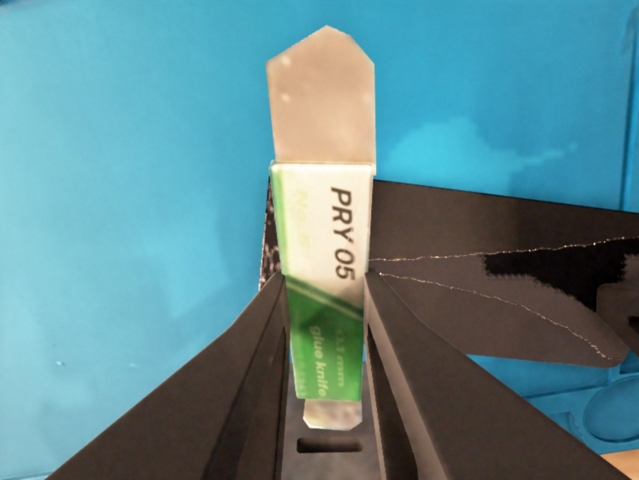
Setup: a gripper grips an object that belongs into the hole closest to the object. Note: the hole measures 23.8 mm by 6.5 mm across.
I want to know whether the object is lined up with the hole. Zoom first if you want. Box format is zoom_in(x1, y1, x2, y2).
zoom_in(180, 150, 510, 480)
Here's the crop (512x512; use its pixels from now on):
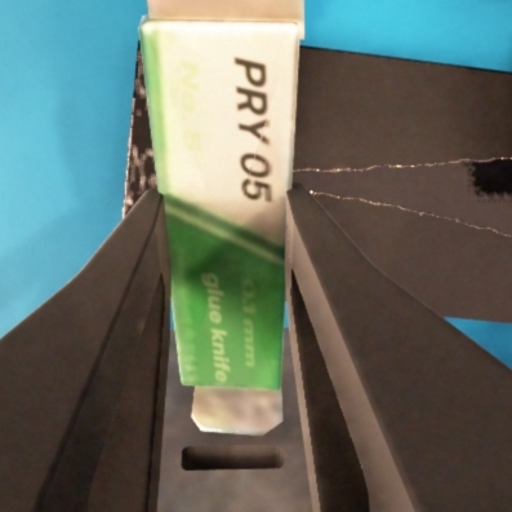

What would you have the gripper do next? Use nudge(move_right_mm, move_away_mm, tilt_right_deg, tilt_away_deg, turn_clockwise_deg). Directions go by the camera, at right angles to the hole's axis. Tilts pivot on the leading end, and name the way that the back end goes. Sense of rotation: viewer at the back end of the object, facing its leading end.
nudge(-0.2, -2.6, 0, 9, -3)
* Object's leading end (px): [234, 434]
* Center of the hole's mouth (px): [234, 457]
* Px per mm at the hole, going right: 4.4
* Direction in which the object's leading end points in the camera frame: [0.02, 0.84, 0.55]
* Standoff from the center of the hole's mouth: 4.2 mm
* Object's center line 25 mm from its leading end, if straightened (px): [233, 346]
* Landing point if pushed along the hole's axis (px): [234, 447]
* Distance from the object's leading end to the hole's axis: 2.6 mm
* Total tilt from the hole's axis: 9°
